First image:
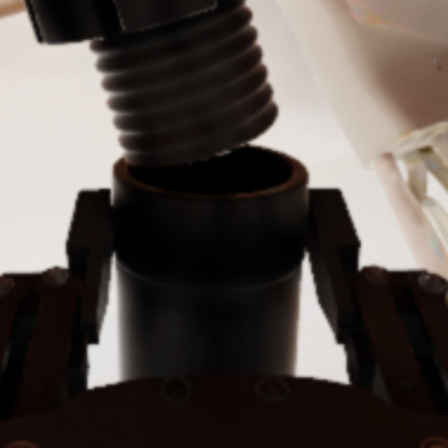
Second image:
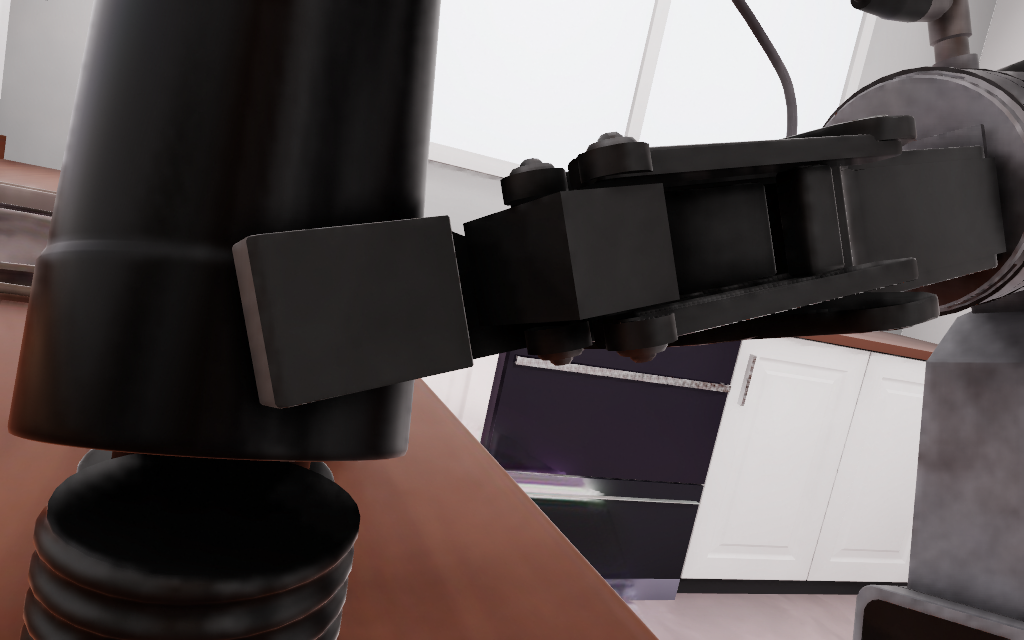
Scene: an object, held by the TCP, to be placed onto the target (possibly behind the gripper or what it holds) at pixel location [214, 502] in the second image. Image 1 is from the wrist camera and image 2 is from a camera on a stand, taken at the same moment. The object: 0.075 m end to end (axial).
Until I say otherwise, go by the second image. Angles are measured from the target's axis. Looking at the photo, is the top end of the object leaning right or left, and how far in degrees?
Left, 2°
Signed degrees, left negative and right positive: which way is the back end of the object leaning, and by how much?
-2°
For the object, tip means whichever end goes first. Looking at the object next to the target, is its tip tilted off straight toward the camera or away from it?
Its tip is tilted off toward the camera.
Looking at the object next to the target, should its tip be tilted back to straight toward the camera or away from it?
Its tip should be tilted back away from the camera.
